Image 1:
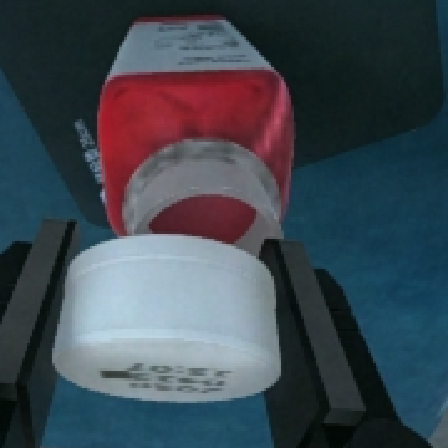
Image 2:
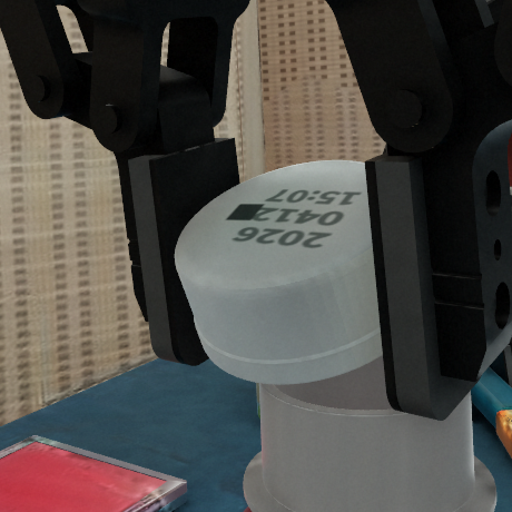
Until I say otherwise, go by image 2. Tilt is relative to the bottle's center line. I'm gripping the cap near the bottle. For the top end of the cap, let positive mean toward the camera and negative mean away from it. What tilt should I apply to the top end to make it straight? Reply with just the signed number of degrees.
-21
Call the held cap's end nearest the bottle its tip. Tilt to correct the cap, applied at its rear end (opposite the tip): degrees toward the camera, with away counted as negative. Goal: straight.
-21°
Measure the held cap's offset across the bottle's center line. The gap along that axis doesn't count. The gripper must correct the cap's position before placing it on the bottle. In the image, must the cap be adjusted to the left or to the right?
To the right
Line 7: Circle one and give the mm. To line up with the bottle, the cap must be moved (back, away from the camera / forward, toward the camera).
Forward, toward the camera, 4 mm
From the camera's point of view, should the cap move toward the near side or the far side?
Toward the near side.
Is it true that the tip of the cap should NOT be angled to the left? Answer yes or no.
no
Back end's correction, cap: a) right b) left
a
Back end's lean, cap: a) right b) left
b
